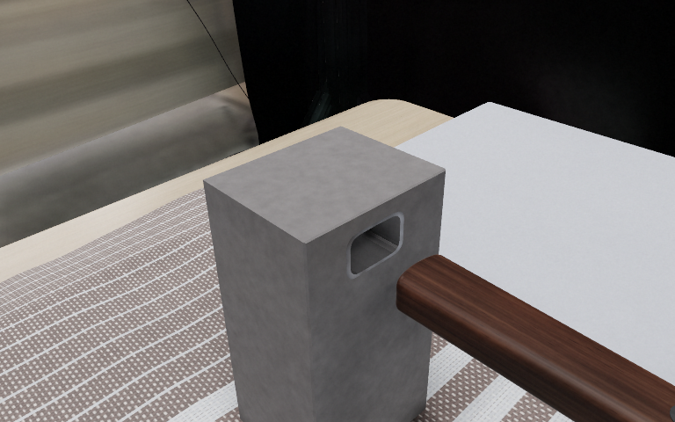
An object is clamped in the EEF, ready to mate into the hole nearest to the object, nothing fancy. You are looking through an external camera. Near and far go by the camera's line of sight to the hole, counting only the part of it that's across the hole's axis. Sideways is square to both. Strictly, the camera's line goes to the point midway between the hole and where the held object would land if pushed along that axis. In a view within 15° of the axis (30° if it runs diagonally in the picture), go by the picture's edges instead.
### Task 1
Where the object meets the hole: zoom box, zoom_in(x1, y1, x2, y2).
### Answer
zoom_in(280, 80, 600, 400)
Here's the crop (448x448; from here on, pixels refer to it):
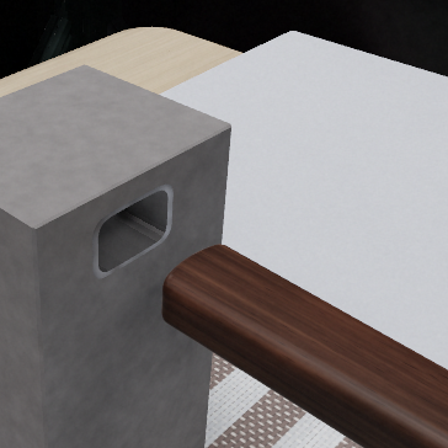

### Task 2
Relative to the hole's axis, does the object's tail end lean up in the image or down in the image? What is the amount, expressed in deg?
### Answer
down, 1 deg

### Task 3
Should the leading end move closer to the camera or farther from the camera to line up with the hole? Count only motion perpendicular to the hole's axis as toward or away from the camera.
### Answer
closer

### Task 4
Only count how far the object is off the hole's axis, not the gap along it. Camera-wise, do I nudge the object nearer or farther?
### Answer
nearer

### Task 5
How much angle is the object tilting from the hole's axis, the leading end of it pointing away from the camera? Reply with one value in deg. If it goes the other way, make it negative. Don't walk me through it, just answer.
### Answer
0

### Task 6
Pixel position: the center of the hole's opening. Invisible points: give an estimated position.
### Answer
[134, 230]

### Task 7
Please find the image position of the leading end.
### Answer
[185, 276]

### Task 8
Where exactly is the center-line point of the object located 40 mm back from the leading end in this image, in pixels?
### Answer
[401, 406]

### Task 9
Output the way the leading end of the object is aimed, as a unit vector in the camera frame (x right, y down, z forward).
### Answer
[-0.67, -0.38, 0.63]

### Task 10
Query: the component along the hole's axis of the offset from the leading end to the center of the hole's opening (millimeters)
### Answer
11.6 mm

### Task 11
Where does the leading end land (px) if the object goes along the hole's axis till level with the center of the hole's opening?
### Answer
[135, 248]
